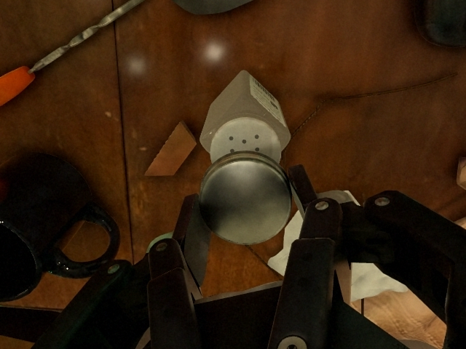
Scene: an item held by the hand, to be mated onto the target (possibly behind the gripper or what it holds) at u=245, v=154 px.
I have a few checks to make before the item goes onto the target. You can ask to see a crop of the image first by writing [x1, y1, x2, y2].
[90, 60, 300, 270]
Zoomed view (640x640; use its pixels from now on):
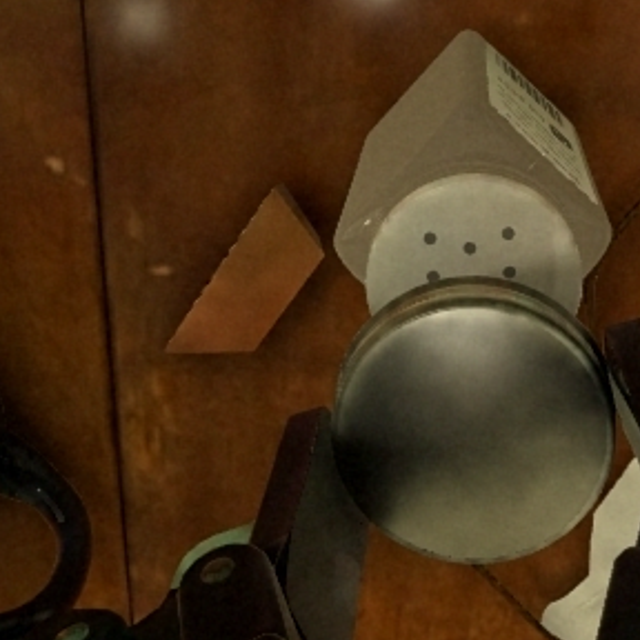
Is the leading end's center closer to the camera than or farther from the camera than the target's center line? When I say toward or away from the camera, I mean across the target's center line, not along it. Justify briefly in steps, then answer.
Leading end at [474, 411], target at [473, 288]
Gap along the axis ≈ 27.0 mm
Pushed straight on, it lands at [471, 338]
Its miss has a component of 49.9 px farther from the camera
Scale that way ≈ 5.06 px/mm
Offset = 49.9 / 5.06 = 9.9 mm
So: Farther
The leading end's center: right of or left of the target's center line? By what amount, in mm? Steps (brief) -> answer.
Leading end at [474, 411], target at [473, 288]
Gap along the axis ≈ 27.0 mm
Pushed straight on, it lands at [471, 338]
Its miss has a component of 4.0 px left
Scale that way ≈ 5.55 px/mm
Offset = 4.0 / 5.55 = 0.7 mm
So: Left, 0.7 mm
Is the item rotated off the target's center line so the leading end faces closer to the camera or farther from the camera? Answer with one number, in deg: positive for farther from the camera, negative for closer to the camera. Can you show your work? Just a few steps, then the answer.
If it were straight, the item would be seen about 30° from end-on
It's seen about 21° from end-on
Its back end leans 30 - 21 = 9° closer to the camera, so its leading end points farther from the camera
So: 9
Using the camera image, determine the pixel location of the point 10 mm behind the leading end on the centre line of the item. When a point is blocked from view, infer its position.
[471, 435]
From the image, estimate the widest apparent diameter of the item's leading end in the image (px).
280 px
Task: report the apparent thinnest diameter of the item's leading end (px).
261 px
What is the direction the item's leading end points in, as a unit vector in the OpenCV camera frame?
[0.07, -0.31, 0.95]
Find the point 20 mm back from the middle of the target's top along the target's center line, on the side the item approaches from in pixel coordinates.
[475, 336]
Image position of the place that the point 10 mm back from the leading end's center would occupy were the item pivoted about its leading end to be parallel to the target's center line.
[475, 444]
